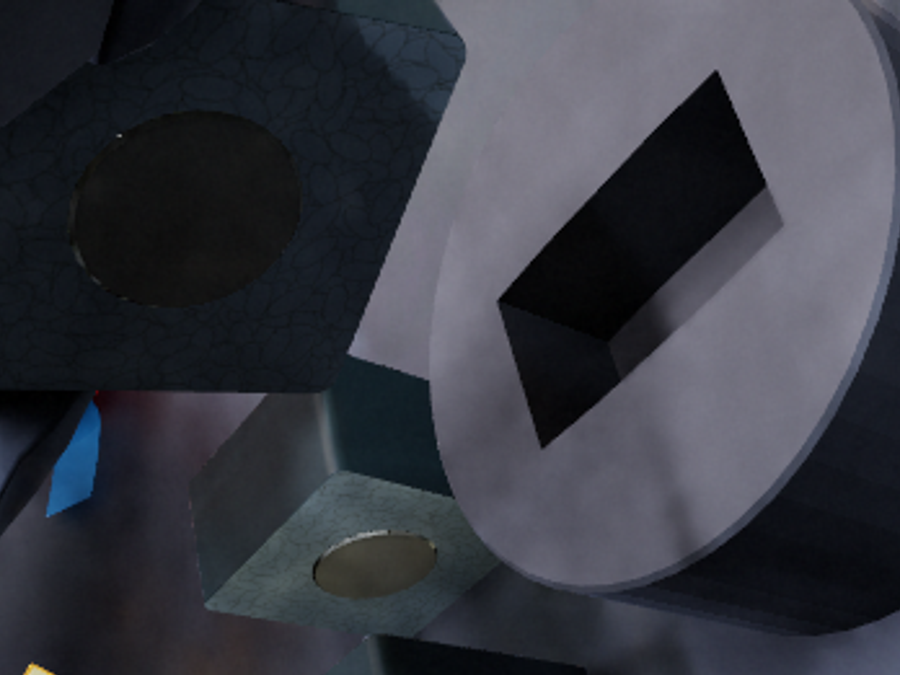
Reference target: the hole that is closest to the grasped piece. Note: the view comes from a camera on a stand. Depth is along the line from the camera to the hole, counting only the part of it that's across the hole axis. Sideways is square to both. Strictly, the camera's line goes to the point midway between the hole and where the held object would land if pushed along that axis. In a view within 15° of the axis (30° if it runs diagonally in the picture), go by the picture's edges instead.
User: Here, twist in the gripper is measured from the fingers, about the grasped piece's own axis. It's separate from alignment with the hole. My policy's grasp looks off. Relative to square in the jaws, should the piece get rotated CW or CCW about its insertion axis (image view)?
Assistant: CW
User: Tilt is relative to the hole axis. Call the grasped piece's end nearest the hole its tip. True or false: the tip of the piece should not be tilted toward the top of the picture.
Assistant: True
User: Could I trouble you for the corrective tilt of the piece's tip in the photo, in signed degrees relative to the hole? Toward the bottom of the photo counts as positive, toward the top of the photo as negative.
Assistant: +14°
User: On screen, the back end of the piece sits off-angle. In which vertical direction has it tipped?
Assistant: Down
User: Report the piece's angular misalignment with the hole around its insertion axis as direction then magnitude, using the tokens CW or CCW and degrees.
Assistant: CCW 10
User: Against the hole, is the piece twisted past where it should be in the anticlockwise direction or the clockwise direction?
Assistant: anticlockwise
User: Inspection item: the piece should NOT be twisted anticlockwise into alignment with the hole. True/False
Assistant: True
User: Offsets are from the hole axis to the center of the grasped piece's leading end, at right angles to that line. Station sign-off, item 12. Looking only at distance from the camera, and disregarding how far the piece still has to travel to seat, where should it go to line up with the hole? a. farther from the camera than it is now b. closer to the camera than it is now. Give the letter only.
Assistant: a
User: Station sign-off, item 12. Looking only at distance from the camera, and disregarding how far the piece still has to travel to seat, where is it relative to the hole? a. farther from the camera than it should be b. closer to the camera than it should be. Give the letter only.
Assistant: b
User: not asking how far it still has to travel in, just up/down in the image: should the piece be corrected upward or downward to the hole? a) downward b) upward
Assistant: b
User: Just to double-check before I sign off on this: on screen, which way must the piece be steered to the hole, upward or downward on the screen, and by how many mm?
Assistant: Upward, 0.8 mm
